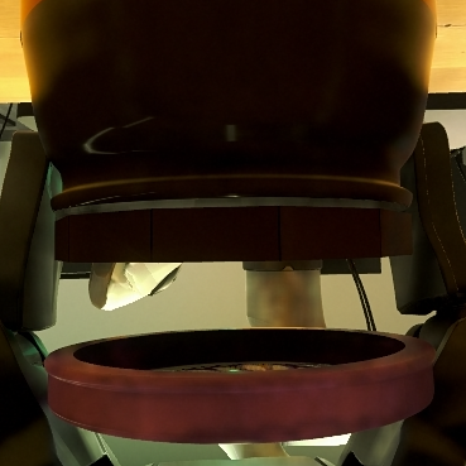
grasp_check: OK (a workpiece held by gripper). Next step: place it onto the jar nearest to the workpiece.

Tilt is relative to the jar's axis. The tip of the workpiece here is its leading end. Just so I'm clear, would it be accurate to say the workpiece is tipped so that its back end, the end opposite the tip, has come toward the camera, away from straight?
Yes
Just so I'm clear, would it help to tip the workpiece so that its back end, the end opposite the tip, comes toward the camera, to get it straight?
No
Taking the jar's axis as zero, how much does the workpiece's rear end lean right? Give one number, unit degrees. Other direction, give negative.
0.7
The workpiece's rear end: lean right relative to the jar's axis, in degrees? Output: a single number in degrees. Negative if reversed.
0.7
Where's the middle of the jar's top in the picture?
(231, 256)
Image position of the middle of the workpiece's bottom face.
(238, 343)
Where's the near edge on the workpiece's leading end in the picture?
(239, 378)
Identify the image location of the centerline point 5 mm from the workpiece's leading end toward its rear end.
(239, 372)
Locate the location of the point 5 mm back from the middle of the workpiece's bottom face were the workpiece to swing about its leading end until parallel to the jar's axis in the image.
(238, 371)
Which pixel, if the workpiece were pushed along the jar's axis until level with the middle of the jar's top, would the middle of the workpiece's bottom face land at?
(236, 256)
